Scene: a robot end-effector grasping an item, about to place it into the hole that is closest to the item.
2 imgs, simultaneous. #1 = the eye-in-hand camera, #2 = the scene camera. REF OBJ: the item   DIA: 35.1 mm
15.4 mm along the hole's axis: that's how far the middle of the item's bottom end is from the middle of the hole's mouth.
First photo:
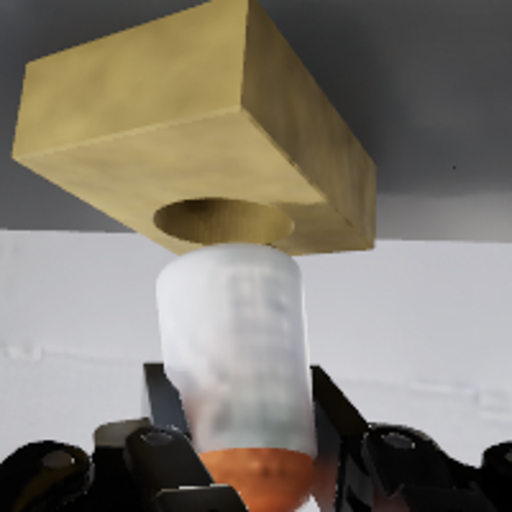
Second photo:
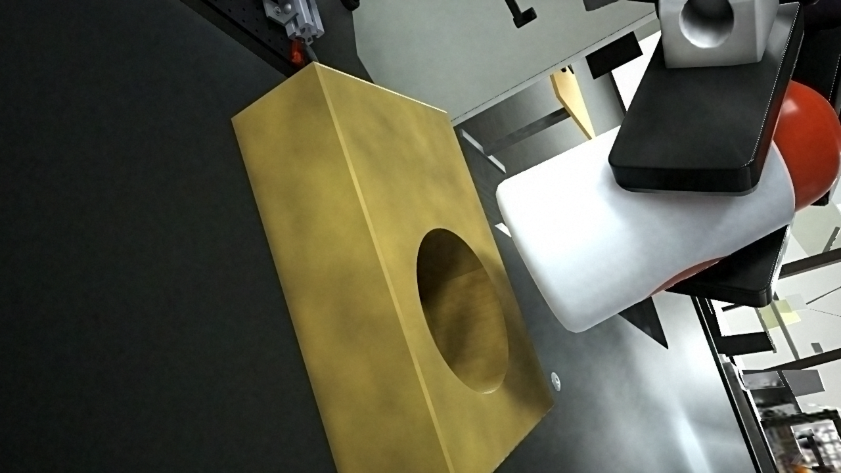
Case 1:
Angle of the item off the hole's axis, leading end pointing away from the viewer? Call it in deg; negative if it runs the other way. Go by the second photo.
-13
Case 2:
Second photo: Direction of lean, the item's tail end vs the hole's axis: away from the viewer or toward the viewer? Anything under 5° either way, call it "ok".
Away
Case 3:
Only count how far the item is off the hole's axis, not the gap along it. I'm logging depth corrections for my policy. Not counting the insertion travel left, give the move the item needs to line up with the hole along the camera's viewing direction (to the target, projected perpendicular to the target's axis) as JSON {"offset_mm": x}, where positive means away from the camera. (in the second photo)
{"offset_mm": -5.2}
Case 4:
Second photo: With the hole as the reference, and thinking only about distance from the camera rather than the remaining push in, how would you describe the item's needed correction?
Closer to the camera
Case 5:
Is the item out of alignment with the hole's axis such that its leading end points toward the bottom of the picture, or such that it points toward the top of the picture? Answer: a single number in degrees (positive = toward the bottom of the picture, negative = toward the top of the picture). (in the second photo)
7
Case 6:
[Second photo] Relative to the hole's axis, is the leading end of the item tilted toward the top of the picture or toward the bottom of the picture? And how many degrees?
Down, 7°
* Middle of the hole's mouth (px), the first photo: [222, 224]
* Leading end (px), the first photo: [227, 274]
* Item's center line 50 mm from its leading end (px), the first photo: [246, 482]
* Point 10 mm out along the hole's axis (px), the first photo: [219, 261]
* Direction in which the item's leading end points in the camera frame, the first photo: [0.00, -0.89, 0.46]
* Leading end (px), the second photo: [530, 260]
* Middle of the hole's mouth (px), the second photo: [466, 307]
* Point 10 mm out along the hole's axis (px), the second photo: [507, 293]
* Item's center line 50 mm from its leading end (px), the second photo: [767, 142]
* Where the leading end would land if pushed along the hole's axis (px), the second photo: [468, 283]
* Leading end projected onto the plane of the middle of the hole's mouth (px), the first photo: [231, 216]
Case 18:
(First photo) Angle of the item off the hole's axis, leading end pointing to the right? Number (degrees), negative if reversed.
-8
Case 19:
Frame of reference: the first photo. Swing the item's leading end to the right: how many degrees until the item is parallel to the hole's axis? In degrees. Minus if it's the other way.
8
